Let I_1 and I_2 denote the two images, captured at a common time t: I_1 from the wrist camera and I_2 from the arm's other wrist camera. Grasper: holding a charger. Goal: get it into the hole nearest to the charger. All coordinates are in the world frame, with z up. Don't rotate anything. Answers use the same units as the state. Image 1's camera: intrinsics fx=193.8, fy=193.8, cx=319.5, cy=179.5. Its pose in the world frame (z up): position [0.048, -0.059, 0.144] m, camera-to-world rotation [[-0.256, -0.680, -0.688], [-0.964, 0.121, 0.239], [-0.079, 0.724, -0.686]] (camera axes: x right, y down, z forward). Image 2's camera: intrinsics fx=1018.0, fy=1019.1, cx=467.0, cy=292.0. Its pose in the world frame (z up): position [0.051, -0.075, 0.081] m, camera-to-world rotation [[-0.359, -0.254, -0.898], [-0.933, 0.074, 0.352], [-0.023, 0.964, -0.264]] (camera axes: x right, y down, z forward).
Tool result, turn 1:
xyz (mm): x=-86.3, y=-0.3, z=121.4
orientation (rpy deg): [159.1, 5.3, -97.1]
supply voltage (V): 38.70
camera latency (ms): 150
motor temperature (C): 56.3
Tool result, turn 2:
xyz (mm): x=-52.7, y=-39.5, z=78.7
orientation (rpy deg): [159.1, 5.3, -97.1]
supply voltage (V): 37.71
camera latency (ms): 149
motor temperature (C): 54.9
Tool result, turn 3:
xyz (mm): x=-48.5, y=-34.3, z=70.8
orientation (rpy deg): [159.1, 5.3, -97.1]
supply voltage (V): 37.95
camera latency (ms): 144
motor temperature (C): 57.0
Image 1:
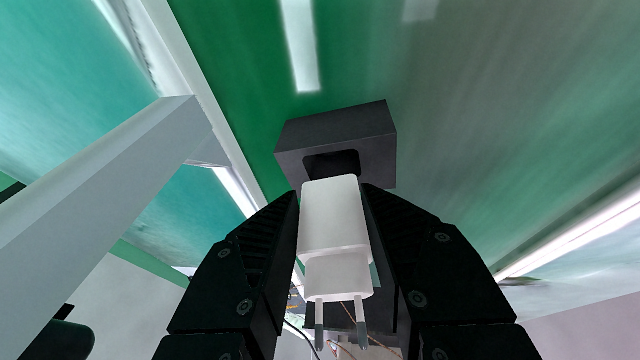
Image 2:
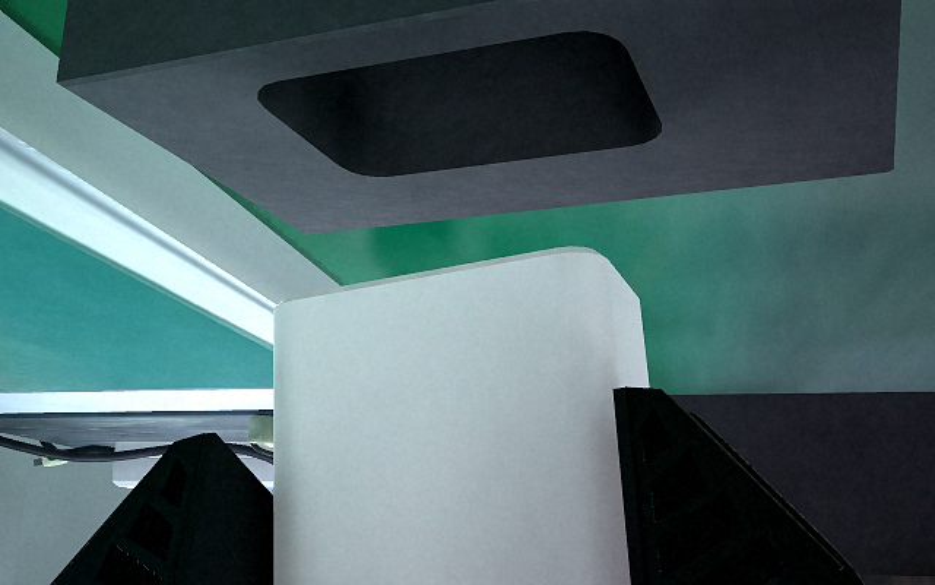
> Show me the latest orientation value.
[159.1, 5.3, -97.1]
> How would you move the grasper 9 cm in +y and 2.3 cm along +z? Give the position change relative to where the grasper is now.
x=0.0, y=90.0, z=23.0
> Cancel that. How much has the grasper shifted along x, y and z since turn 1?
x=37.8, y=-34.0, z=-50.6
